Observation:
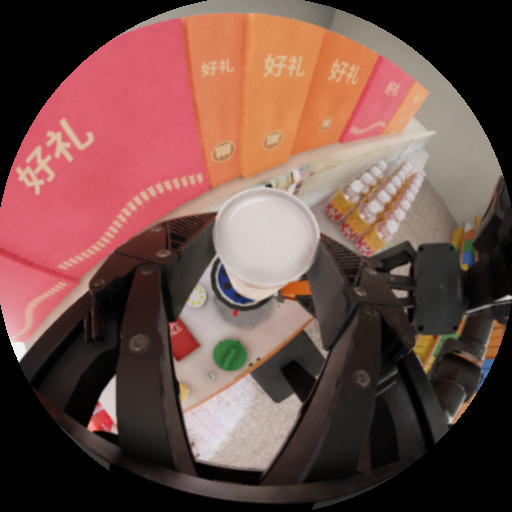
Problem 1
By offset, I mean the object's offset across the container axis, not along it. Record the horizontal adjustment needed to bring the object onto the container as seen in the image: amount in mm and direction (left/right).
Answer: 13 mm left

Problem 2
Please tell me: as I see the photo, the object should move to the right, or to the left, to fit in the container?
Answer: To the left

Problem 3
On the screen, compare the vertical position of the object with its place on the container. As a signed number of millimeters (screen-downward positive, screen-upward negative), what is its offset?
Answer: -4 mm
